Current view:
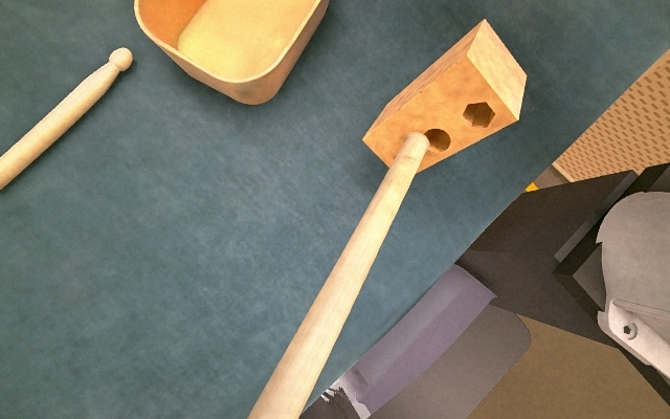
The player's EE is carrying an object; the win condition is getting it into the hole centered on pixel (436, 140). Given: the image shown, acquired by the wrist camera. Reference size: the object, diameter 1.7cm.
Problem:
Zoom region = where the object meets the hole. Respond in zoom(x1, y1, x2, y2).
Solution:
zoom(370, 100, 480, 210)
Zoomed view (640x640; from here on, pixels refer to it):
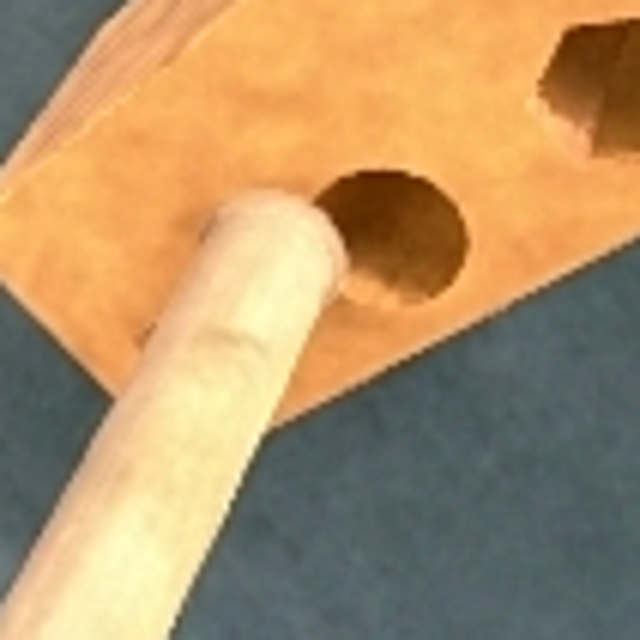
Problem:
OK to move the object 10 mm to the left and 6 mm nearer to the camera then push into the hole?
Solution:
No. That move goes the wrong way. Move the object 10 mm to the right and 6 mm nearer to the camera. Then guide it straight in.
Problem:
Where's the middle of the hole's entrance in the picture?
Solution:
(384, 240)
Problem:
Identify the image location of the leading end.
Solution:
(270, 256)
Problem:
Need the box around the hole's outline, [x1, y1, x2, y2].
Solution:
[302, 168, 469, 308]
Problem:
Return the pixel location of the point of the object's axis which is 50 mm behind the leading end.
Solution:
(116, 554)
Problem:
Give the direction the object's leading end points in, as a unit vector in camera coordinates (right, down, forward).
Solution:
[0.46, -0.70, 0.55]
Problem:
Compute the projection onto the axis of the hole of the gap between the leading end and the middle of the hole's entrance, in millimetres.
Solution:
2 mm
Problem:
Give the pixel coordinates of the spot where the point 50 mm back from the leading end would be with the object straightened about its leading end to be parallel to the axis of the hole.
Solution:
(117, 553)
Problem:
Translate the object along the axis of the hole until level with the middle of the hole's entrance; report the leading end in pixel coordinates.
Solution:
(275, 247)
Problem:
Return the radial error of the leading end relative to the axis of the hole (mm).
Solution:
12 mm
